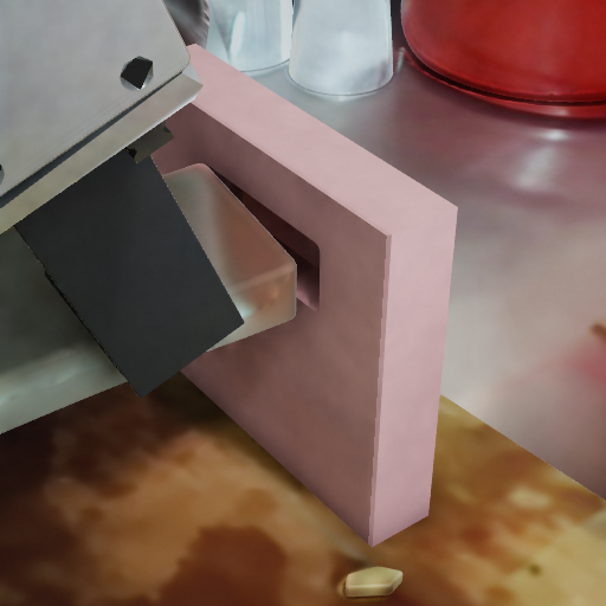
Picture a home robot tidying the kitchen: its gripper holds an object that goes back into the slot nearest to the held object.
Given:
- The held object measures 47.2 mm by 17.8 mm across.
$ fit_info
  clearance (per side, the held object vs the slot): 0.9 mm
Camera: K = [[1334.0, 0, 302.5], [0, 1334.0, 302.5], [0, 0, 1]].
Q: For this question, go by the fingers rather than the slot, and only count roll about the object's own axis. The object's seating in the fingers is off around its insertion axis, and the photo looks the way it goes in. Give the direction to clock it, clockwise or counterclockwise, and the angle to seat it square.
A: counterclockwise, 3°

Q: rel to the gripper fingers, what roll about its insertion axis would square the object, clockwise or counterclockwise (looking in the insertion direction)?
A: counterclockwise

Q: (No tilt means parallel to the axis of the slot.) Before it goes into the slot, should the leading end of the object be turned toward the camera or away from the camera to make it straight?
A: away

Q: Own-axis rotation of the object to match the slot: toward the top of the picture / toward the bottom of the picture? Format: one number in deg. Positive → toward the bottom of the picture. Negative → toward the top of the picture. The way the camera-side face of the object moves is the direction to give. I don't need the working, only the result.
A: -7

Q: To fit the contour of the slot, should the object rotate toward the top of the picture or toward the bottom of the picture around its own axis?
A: Up

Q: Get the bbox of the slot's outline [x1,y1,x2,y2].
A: [203, 162, 320, 314]

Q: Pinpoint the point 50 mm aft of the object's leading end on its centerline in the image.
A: [65, 305]

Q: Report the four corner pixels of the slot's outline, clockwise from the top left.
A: [203, 162], [320, 246], [318, 314], [205, 226]

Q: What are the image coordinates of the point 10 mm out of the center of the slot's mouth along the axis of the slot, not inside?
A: [226, 249]

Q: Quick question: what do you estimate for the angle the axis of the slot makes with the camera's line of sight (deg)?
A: 61 degrees

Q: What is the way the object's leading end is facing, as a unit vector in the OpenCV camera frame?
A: [0.85, -0.34, 0.39]

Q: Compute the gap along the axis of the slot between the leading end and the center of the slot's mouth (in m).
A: 0.002 m

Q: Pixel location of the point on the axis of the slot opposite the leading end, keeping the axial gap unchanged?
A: [252, 238]

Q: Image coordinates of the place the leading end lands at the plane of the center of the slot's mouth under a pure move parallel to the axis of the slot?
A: [259, 234]
